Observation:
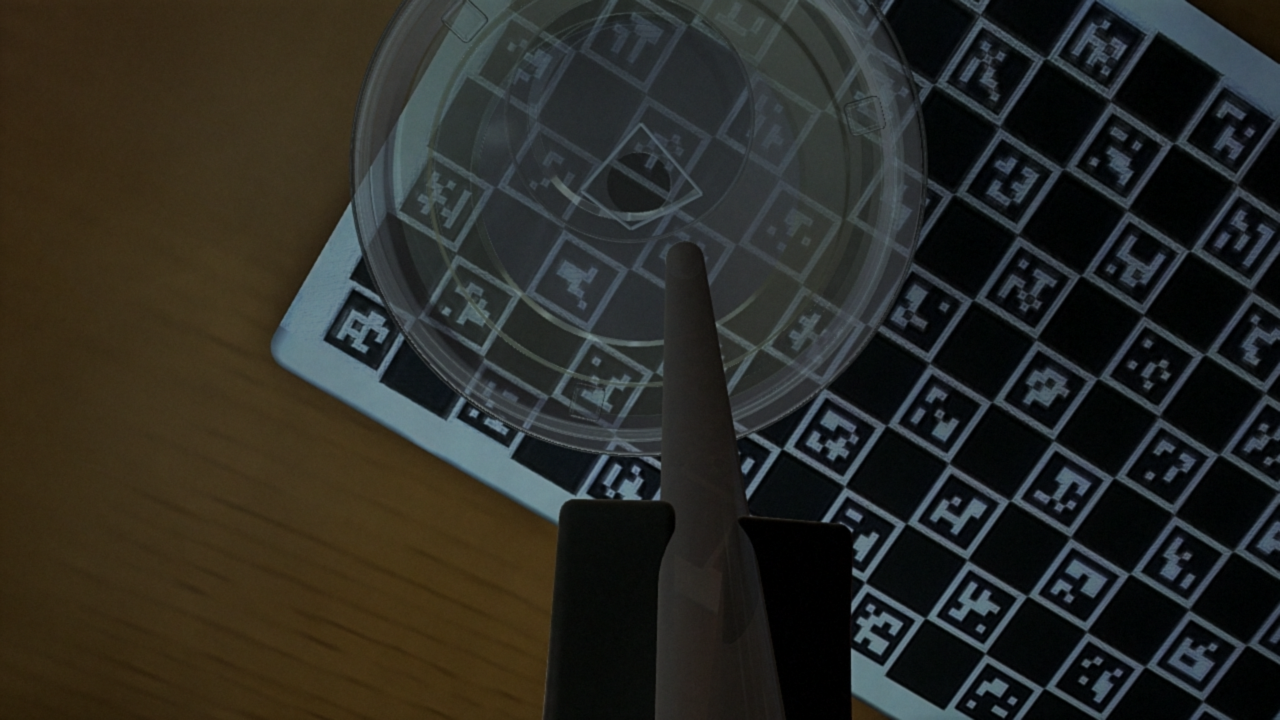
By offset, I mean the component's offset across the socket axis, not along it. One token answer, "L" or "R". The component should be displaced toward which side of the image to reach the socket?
L

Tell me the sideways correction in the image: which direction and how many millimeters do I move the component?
Left, 6 mm

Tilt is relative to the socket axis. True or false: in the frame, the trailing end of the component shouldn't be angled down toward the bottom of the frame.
False

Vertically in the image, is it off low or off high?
Low
